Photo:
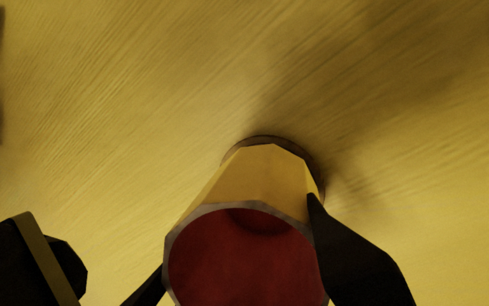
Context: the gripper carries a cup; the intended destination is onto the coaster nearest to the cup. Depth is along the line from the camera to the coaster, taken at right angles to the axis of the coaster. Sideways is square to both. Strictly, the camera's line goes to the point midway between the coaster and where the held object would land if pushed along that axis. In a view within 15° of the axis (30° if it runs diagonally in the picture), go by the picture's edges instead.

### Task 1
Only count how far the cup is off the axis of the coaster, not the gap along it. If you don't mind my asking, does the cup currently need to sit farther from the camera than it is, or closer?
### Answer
farther
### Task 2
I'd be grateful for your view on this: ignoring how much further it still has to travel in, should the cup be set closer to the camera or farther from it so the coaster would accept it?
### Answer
farther
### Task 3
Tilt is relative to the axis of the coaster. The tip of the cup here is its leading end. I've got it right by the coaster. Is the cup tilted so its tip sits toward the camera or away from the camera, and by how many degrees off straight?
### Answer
Tip away from the camera, 9°
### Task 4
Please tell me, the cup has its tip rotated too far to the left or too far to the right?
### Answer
Too far to the left.
